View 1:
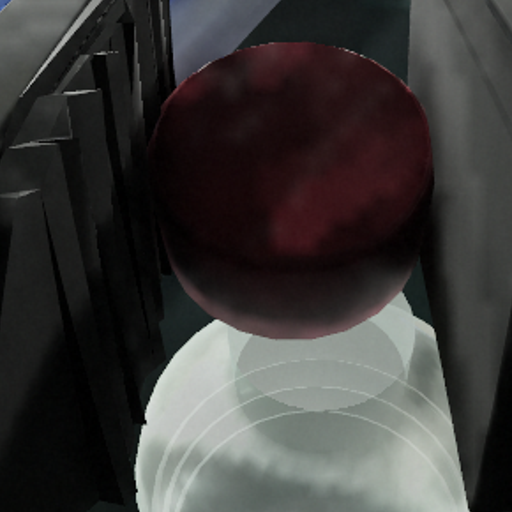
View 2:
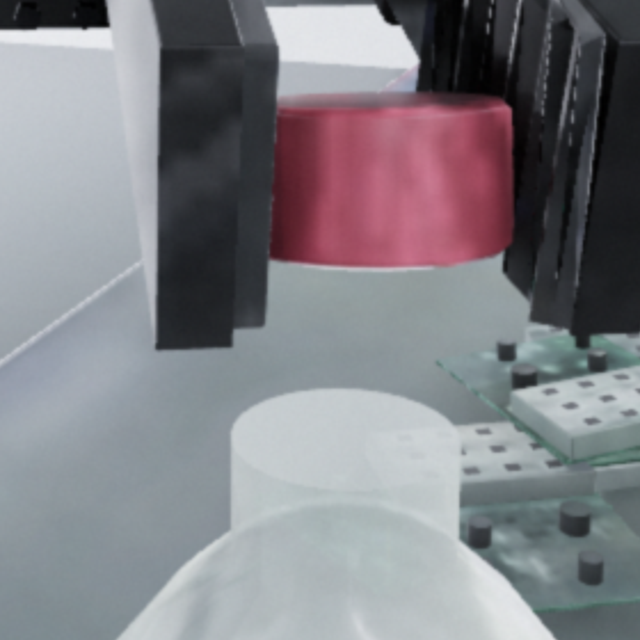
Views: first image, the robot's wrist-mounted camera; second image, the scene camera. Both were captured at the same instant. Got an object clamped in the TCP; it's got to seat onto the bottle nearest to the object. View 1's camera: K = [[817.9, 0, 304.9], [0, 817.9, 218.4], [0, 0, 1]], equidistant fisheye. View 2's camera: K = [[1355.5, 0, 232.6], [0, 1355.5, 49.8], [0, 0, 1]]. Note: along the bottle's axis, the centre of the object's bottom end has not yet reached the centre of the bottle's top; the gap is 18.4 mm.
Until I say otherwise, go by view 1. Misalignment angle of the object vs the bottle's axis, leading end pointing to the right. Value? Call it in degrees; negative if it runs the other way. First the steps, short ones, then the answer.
Leading end at (293, 227)
10 mm back along its center line: (291, 167)
If it were straight, that would be at (291, 155)
The difference has a component of 0.6 px to the right
At about 11.24 px/mm, that's 0.6 / 11.24 = 0.1 mm
Its top leans asin(0.1 / 10) = 1° that way, so its leading end points to the left
Final answer: -1
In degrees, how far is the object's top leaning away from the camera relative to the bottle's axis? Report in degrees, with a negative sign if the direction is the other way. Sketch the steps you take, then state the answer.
Leading end at (293, 227)
10 mm back along its center line: (291, 167)
If it were straight, that would be at (291, 155)
The difference has a component of 11.2 px nearer to the camera
At about 7.95 px/mm, that's 11.2 / 7.95 = 1.4 mm
Its top leans asin(1.4 / 10) = 8° that way, so its leading end points further from the camera
Final answer: -8
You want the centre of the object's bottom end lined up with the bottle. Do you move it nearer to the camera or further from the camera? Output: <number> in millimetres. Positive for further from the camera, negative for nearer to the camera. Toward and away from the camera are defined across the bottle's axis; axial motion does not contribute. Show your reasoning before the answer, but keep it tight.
View 1: leading end at (293, 227), bottle at (321, 326)
View 2: leading end at (377, 247), bottle at (345, 435)
Let g be the gap along the axis, d the offset away from view 1's camera, and s the offset to the right in view 1
s ≈ -2.8 mm
In view 1 it looks 9.7 mm out along the axis: 0.55 g + 0.83 d + 0.02 s = 9.7
In view 2 it looks 17.1 mm out along the axis: 0.9 g - 0.42 d - 0.08 s = 17.1
Solving: g = 18.5 mm, d = -0.5 mm
Final answer: 0.5
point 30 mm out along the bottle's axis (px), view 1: (323, 138)
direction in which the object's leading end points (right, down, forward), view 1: [0.00, 0.54, 0.84]
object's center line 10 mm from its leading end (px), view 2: (375, 141)
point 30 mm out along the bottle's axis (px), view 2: (350, 129)
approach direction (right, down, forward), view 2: [0.00, 0.99, 0.16]
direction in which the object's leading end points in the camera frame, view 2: [0.02, 1.00, 0.03]
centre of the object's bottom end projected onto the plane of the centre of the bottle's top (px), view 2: (373, 431)
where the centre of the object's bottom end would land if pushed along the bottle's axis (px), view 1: (296, 330)
